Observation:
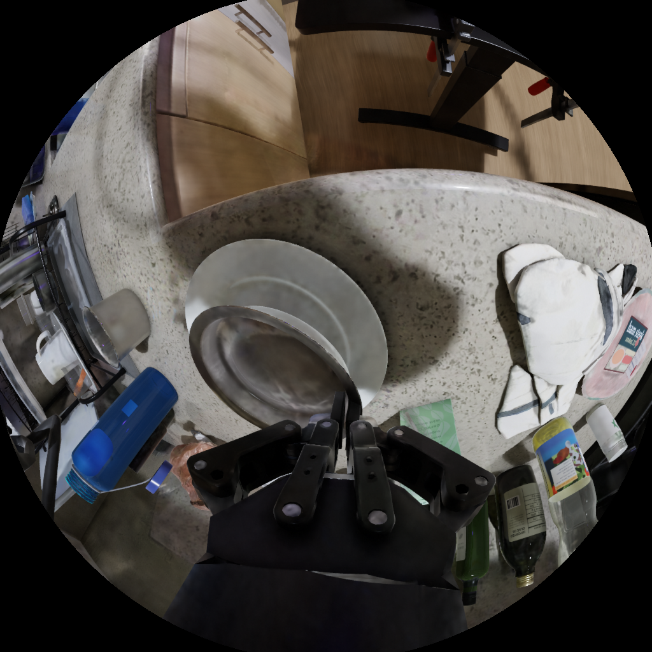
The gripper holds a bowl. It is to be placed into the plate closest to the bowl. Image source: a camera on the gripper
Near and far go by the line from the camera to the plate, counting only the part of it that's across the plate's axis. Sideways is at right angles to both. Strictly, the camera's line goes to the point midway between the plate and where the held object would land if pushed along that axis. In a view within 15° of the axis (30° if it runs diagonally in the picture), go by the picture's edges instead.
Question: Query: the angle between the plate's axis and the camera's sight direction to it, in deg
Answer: 46.5

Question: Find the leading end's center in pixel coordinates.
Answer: [278, 369]

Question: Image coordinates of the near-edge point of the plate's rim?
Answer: [320, 267]

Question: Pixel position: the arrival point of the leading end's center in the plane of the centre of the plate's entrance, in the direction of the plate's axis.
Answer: [294, 342]

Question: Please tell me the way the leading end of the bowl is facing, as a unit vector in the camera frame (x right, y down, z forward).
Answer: [0.28, -0.55, 0.78]

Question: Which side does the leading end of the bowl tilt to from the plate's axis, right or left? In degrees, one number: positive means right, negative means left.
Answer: 1.0

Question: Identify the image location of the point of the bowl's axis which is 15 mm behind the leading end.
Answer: [270, 382]

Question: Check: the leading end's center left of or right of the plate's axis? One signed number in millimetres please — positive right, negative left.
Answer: 16

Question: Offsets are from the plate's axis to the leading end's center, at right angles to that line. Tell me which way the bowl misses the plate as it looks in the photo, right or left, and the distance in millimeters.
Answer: Right, 16 millimeters

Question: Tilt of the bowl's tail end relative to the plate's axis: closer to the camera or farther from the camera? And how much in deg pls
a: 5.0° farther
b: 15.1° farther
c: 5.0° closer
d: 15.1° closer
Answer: a

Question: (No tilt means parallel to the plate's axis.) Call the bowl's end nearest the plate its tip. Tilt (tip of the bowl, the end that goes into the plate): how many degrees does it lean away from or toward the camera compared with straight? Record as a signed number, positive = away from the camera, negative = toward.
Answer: -5.0°

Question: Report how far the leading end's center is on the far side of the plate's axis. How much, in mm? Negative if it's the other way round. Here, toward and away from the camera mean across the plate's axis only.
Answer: -29

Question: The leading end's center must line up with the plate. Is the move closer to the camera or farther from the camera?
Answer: farther

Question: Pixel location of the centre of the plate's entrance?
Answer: [268, 351]

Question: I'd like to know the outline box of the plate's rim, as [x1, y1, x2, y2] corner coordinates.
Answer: [188, 247, 374, 417]

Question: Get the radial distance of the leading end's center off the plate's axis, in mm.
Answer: 33
